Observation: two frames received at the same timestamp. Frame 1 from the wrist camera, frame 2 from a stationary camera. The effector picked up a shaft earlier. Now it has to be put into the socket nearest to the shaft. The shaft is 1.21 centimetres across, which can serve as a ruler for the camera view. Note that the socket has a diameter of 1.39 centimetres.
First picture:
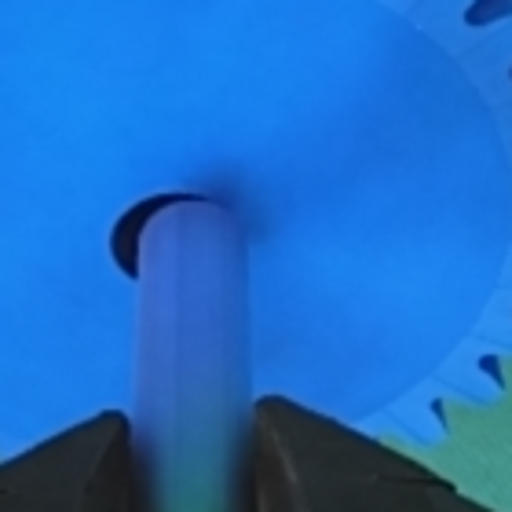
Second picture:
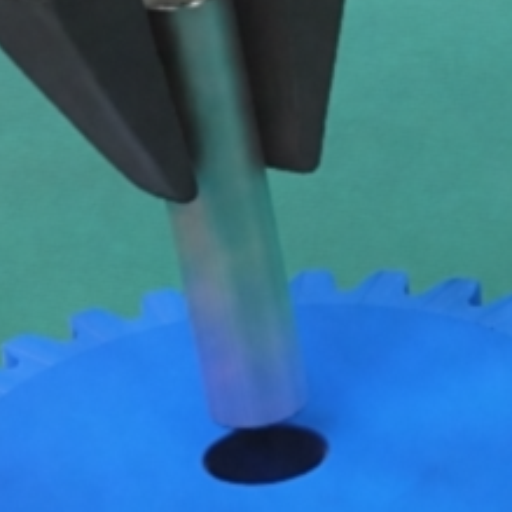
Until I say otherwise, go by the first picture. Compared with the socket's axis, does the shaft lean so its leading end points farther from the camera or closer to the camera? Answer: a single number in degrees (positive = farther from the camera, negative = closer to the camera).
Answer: 4.6
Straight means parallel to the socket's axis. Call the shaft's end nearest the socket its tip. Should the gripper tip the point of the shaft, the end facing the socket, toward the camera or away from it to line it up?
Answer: Toward the camera
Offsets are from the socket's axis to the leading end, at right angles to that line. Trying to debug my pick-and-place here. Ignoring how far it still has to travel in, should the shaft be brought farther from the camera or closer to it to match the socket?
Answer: Farther
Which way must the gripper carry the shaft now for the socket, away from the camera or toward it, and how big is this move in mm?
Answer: Away from the camera, 3.5 mm.
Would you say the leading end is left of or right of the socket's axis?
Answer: right
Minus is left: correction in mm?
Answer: -2.1 mm
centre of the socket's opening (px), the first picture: (175, 243)
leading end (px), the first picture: (193, 242)
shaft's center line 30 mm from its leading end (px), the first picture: (192, 426)
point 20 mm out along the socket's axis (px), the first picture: (178, 367)
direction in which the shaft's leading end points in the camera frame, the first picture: [0.03, -0.62, 0.79]
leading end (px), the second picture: (259, 407)
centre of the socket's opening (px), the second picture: (265, 453)
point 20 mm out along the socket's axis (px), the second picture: (246, 301)
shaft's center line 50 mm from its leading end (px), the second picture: (181, 13)
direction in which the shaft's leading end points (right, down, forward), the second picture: [0.15, 0.90, 0.41]
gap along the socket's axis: 4.0 mm
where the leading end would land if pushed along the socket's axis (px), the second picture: (263, 437)
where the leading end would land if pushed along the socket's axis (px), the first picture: (192, 219)
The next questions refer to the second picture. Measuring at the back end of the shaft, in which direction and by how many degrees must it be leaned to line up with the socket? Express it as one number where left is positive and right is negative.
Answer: -3.8°
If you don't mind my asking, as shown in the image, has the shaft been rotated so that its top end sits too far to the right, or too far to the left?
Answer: Its top end sits 3.8° too far to the left.
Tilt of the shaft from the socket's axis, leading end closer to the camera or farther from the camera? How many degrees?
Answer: closer, 3.1°
